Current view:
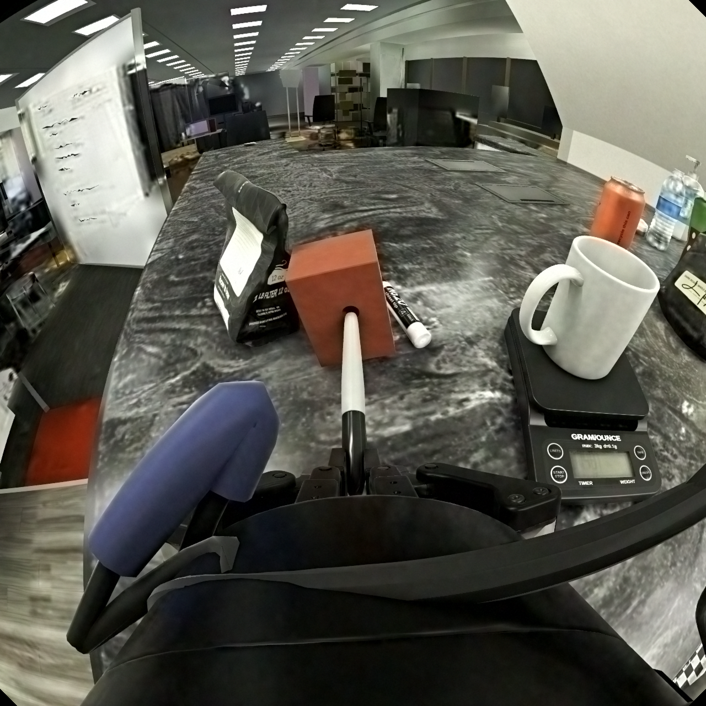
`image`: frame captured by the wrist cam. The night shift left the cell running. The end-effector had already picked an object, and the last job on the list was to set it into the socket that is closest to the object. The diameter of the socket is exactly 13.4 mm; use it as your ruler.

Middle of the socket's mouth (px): (350, 312)
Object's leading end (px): (351, 314)
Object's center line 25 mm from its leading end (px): (351, 338)
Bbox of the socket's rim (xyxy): [341, 305, 359, 319]
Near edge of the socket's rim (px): (350, 305)
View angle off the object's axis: 42°
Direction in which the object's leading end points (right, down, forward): [-0.02, -0.75, 0.66]
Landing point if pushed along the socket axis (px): (350, 313)
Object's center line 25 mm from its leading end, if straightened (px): (352, 336)
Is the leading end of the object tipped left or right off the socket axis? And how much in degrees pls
1° right
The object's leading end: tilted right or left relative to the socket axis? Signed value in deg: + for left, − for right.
-1
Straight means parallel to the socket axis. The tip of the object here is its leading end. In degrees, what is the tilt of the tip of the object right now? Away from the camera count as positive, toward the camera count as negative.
-4°
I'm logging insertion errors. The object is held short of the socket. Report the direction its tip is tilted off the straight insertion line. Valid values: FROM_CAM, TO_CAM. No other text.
TO_CAM
